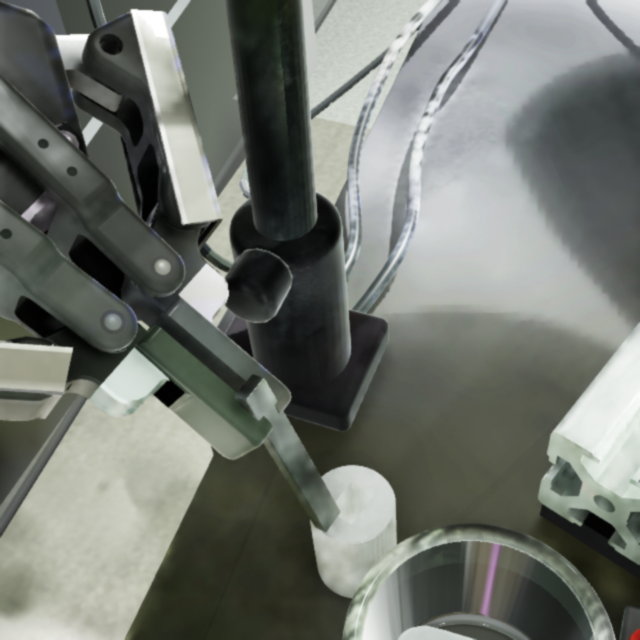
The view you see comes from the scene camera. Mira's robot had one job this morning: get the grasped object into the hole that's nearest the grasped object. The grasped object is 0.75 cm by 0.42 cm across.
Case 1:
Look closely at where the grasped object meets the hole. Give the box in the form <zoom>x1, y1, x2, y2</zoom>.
<zoom>240, 460, 420, 640</zoom>
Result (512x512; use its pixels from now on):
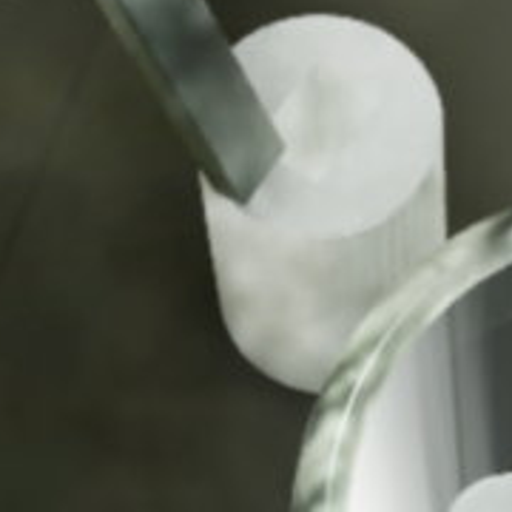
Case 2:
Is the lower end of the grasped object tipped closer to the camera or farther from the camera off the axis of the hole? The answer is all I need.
Closer
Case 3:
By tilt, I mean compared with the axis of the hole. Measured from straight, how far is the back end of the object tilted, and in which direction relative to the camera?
8°, away from the camera
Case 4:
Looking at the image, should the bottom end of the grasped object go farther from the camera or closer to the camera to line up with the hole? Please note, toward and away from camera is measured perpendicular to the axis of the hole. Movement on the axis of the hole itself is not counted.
Farther
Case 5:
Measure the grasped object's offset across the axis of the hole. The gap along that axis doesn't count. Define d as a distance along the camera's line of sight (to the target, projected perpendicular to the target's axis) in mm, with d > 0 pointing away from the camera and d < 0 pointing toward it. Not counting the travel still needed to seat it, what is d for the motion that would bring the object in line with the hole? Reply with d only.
7
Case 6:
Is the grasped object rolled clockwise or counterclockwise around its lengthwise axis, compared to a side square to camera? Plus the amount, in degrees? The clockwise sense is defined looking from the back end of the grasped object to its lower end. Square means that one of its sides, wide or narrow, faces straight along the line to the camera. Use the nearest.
28 degrees counterclockwise
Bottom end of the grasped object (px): (251, 170)
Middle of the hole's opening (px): (317, 121)
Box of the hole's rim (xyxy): [251, 60, 382, 184]
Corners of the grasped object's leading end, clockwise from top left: (256, 133), (289, 147), (246, 209), (213, 194)
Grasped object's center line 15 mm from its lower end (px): (199, 82)
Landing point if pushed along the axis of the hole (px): (253, 188)
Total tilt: 17 degrees
